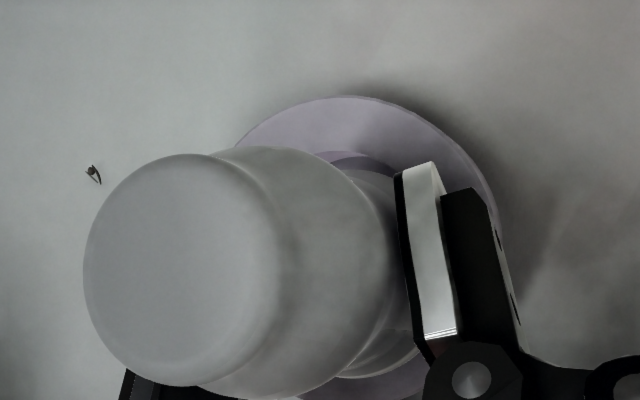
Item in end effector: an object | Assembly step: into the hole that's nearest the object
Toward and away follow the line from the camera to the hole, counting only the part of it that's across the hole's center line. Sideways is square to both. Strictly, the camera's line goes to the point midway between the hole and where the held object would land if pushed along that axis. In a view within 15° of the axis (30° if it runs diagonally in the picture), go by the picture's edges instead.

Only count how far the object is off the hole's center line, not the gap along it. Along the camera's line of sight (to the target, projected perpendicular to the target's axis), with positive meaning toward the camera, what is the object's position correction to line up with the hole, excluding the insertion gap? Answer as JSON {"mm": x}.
{"mm": -2.6}
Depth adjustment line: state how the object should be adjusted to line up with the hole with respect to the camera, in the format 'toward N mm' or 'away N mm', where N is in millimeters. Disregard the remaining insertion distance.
away 2.6 mm
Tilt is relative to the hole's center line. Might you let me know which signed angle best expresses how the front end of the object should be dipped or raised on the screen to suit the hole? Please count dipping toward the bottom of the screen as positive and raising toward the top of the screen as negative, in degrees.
-7°
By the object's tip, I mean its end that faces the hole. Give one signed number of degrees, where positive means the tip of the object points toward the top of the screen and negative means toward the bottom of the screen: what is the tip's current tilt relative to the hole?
-7
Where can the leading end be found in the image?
(349, 271)
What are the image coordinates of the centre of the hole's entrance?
(335, 251)
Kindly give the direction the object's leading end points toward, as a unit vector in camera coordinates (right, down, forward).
[0.35, 0.11, 0.93]
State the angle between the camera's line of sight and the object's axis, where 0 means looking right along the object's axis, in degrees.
18 degrees
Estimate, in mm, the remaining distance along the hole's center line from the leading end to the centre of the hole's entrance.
4.1 mm
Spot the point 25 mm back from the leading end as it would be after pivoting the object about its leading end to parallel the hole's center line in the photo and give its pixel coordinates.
(312, 287)
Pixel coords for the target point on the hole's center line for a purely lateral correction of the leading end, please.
(330, 253)
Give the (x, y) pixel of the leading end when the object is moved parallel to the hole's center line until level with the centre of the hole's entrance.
(354, 269)
